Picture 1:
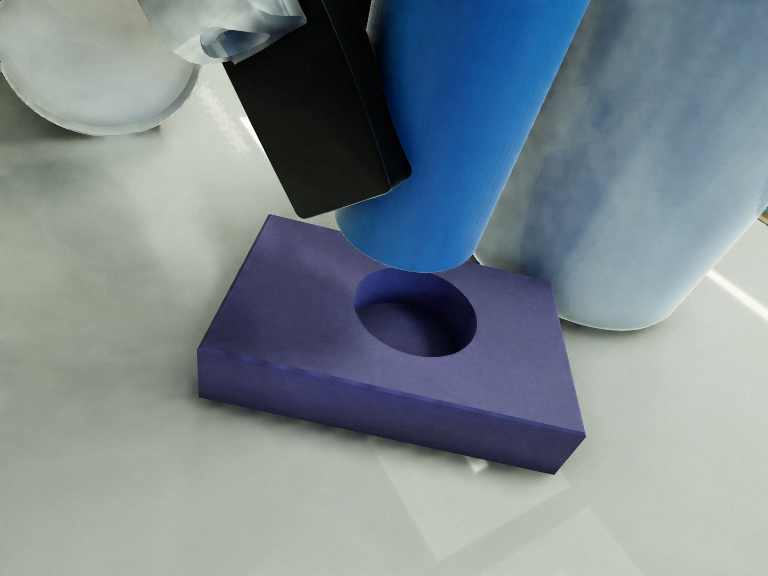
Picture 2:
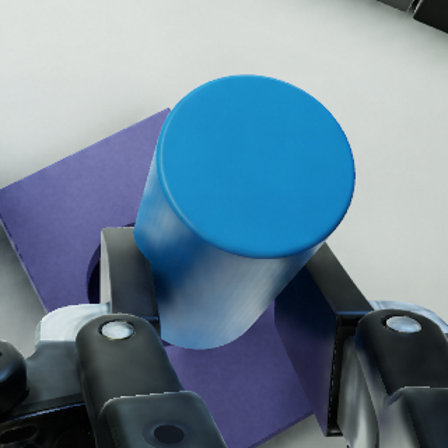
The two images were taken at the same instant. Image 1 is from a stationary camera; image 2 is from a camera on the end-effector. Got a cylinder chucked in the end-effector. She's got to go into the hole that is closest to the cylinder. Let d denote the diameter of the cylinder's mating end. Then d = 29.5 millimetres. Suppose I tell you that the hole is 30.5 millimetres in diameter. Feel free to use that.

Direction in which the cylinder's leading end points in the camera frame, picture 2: [-0.07, 0.43, 0.90]
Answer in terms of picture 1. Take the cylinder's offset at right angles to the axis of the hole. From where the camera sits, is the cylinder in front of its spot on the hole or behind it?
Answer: in front
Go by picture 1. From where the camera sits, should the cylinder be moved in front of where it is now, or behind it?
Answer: behind
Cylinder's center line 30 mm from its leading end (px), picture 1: (451, 77)
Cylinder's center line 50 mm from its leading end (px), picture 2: (243, 184)
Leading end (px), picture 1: (406, 222)
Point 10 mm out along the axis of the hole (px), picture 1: (427, 276)
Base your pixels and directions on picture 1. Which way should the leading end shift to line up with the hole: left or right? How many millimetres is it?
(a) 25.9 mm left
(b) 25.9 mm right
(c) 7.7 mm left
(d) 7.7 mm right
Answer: d
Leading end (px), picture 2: (194, 278)
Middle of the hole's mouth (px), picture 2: (151, 282)
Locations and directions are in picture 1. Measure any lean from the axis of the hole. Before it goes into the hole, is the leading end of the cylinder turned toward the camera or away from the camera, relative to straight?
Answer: away
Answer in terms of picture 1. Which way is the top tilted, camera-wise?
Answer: Toward the camera.
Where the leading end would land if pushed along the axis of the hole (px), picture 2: (184, 305)
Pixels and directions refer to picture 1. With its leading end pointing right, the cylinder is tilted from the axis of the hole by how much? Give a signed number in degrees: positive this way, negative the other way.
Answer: -1
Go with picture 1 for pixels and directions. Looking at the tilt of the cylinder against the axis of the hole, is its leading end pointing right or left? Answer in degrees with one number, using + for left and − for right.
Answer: 1
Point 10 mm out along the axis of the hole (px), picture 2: (153, 271)
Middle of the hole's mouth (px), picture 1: (416, 308)
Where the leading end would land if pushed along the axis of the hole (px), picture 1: (380, 312)
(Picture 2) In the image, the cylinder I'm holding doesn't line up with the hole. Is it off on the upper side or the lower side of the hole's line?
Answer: lower
